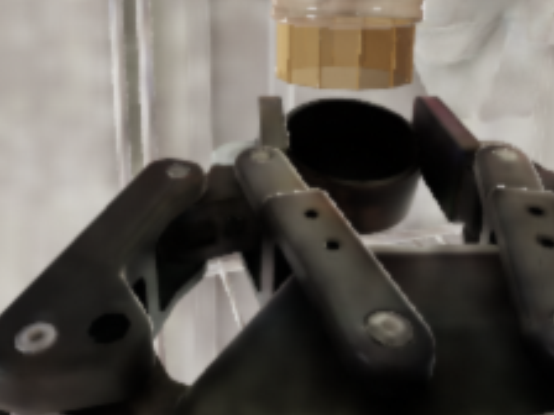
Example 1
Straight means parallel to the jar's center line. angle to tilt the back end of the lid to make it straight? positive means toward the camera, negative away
+20°
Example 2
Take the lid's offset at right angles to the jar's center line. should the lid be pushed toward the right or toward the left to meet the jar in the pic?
toward the left
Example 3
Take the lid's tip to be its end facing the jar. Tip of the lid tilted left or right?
Right
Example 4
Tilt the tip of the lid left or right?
Left
